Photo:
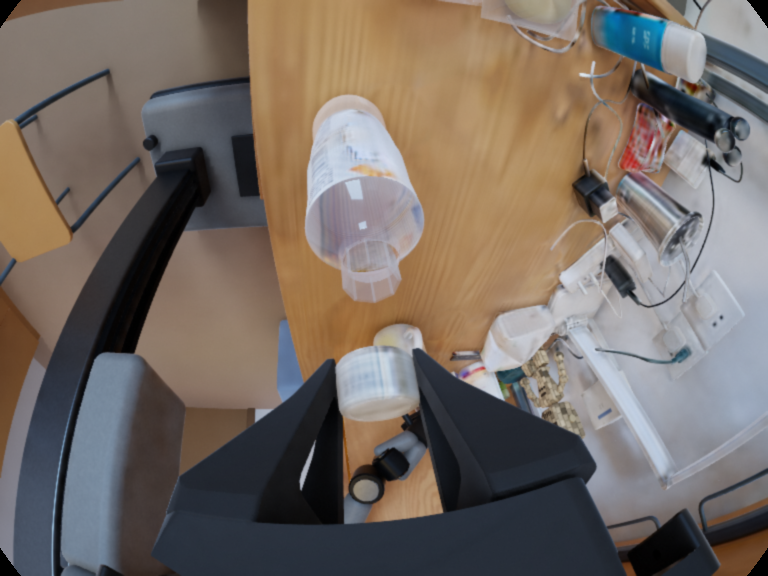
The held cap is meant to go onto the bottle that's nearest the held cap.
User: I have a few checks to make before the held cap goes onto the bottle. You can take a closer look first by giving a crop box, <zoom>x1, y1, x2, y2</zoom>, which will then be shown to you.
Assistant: <zoom>260, 200, 530, 470</zoom>
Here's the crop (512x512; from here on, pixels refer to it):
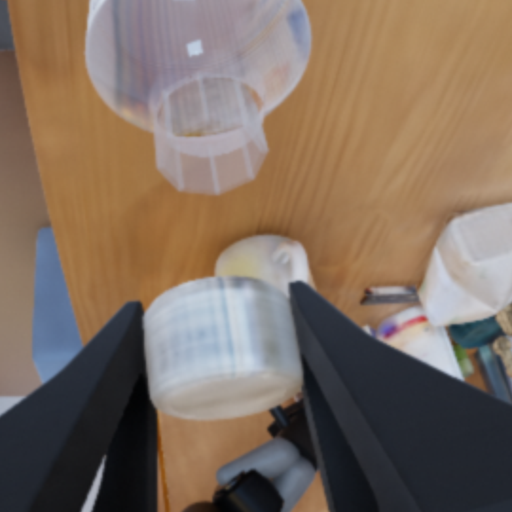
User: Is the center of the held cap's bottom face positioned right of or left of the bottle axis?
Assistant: Left
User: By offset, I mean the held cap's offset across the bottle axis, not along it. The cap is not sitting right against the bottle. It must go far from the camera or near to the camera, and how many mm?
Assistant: Near to the camera, by 11.1 mm.
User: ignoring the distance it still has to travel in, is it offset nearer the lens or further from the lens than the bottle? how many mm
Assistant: further from the lens, 11.1 mm
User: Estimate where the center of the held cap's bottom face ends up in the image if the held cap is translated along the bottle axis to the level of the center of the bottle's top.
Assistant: (199, 195)
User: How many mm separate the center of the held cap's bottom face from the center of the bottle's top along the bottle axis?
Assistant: 29.4 mm
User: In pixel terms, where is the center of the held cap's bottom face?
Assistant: (215, 308)
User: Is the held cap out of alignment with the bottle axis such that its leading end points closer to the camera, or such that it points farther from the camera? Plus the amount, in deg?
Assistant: Closer, 1°
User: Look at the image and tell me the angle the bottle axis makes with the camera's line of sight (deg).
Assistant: 48°
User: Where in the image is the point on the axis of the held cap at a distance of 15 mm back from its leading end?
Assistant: (225, 377)
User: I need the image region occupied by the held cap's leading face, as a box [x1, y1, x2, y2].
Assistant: [148, 272, 282, 337]
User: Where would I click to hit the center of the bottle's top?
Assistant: (212, 160)
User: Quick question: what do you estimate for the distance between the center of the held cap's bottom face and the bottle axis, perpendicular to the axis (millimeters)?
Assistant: 11.8 mm
